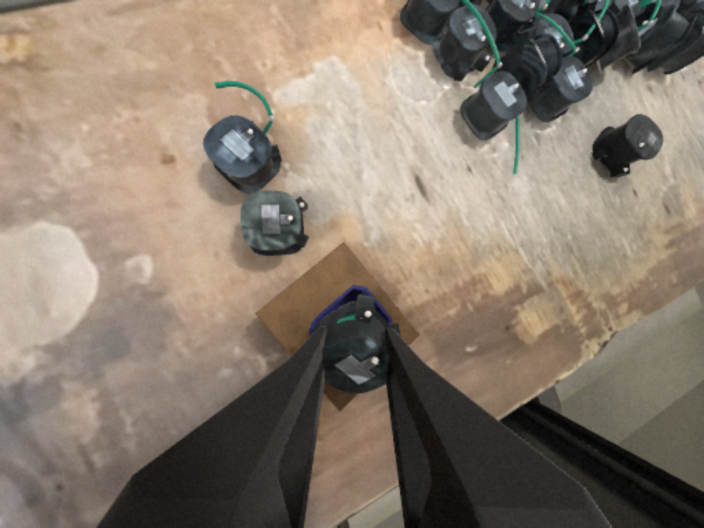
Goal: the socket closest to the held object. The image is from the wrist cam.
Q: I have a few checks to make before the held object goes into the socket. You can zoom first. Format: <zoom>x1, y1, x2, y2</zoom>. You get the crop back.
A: <zoom>280, 240, 430, 390</zoom>
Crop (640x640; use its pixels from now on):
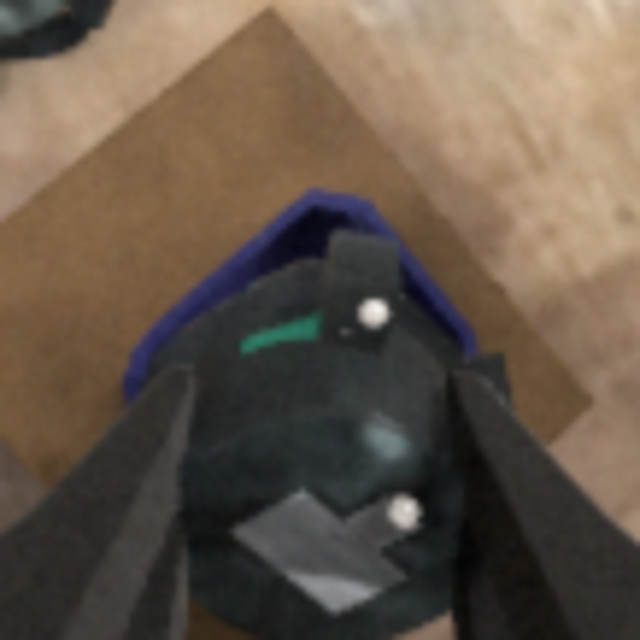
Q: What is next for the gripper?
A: Swing the held object's rear end 8.6° right and 34.0° toward the top of the picture, pivoting on its leading end. Move the held object 0.29 cm toward the bottom of the picture. Then guide it straight in.
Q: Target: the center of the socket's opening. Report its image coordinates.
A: [315, 388]
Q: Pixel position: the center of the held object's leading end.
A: [332, 386]
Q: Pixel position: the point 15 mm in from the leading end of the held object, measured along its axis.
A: [333, 493]
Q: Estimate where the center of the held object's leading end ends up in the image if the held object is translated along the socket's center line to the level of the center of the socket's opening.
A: [314, 365]
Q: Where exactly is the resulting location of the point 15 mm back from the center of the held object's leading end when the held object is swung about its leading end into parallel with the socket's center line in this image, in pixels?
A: [359, 417]
